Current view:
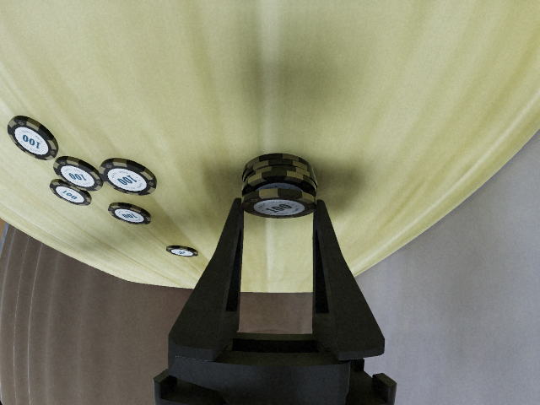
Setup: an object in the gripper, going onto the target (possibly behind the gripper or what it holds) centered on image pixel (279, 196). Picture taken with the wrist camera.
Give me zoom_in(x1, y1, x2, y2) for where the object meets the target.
zoom_in(210, 120, 350, 260)
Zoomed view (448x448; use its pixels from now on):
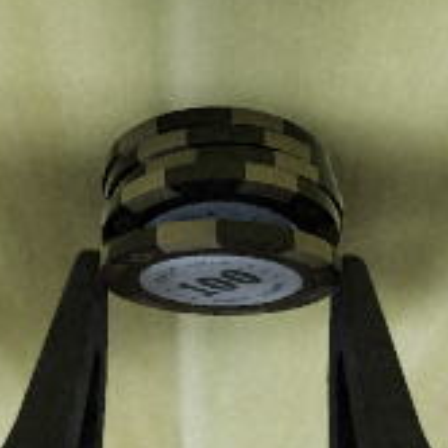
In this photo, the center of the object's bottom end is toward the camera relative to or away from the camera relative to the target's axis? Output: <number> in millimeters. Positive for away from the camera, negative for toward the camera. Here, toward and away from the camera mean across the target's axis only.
0
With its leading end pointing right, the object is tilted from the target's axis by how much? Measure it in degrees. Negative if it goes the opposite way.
+1
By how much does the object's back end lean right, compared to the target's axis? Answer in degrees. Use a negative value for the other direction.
-1
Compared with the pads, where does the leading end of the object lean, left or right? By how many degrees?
Can't tell exactly from this view: somewhere between 27° left and 5° right. A closer look or another angle would help.
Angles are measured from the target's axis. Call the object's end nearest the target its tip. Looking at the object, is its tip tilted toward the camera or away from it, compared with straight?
toward
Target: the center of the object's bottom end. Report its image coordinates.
[220, 264]
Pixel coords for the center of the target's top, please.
[220, 244]
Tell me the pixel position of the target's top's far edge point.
[220, 295]
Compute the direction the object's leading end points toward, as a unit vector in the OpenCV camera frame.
[0.03, -0.94, 0.33]
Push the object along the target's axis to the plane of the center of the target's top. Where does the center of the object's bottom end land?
[220, 245]
